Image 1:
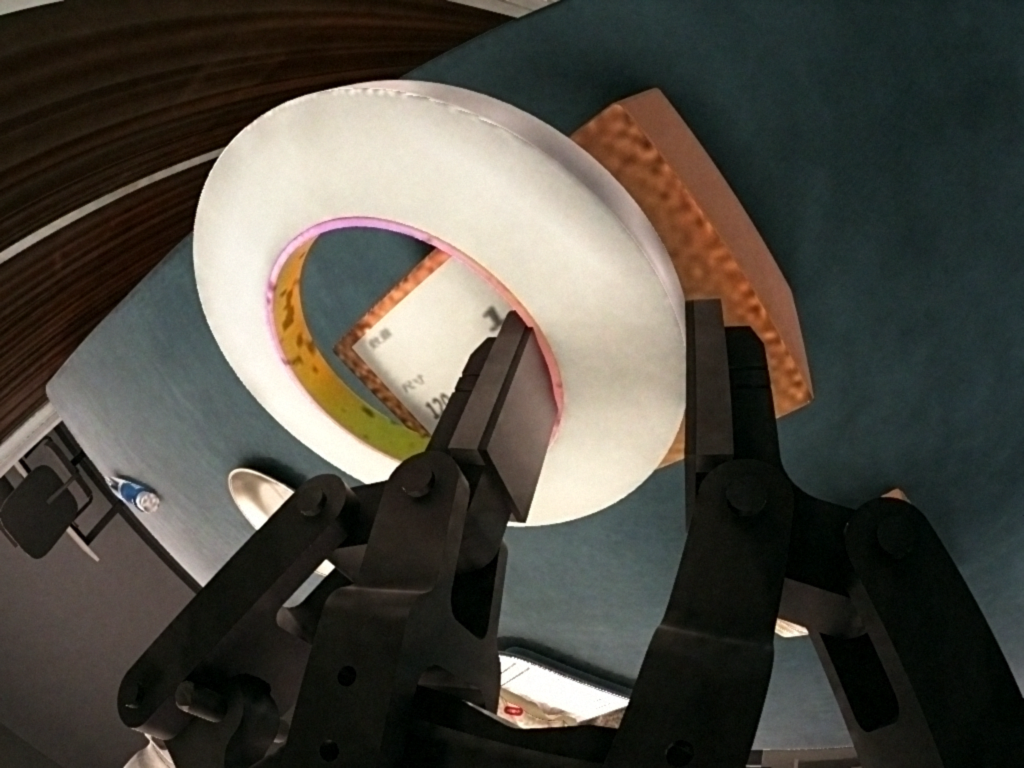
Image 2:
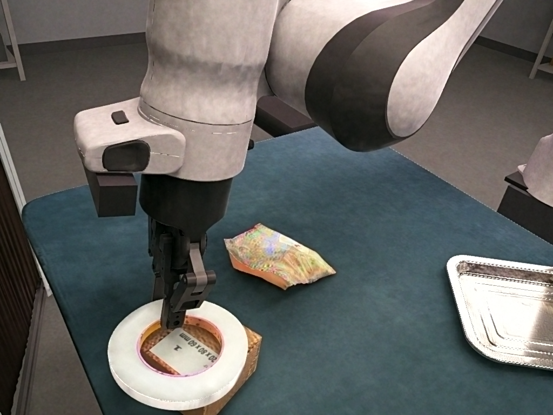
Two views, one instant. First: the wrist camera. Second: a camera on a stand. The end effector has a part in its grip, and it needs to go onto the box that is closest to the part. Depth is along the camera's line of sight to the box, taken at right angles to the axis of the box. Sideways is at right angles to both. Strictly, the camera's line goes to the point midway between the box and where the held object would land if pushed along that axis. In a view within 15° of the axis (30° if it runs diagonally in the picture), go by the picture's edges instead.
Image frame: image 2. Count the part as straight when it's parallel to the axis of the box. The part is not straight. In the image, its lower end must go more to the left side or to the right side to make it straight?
right
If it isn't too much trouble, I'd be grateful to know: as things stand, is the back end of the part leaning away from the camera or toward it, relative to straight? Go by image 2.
Away
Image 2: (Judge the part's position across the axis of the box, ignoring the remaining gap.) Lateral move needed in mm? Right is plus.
10.0 mm
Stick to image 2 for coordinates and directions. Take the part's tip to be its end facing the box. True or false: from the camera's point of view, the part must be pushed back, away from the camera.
True
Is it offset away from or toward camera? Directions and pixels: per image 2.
Toward
